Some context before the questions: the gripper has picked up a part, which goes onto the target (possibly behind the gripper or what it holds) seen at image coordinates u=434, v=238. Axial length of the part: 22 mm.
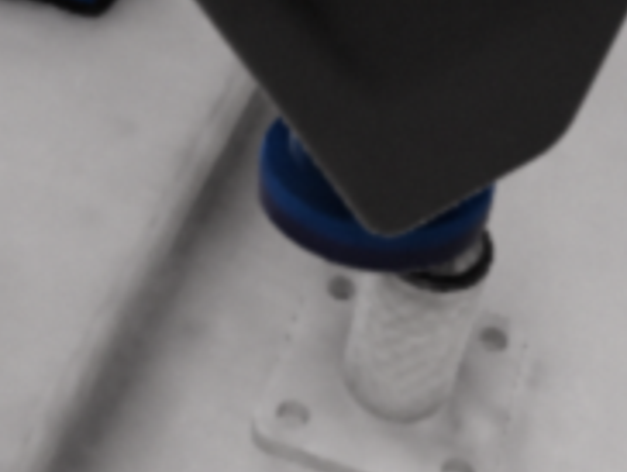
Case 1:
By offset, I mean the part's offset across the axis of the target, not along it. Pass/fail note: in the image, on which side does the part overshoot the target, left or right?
Left
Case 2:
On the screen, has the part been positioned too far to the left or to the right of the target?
It has been positioned too far to the left.
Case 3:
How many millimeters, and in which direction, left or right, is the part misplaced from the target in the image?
4.6 mm, left
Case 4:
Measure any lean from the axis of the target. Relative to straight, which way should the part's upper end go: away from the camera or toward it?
Its upper end should go toward the camera.
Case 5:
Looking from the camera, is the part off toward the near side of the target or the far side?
Near side
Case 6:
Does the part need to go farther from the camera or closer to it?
Farther from the camera, by 6.8 mm.
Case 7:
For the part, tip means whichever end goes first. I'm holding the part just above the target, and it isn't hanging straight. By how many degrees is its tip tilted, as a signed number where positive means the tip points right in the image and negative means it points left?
3°
